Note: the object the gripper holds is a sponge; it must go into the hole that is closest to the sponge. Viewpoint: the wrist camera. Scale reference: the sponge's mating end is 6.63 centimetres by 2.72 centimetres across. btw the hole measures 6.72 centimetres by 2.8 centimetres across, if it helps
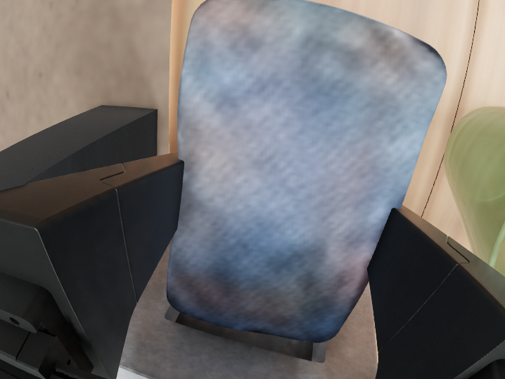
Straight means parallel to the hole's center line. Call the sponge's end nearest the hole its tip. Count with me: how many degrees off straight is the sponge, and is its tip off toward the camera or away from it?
3 degrees, toward the camera.

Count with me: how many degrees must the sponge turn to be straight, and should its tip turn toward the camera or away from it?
3 degrees, away from the camera.

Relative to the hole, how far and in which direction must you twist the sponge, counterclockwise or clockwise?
Twist it 5° clockwise.

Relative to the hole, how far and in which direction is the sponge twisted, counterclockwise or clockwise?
It's twisted 5° counterclockwise.
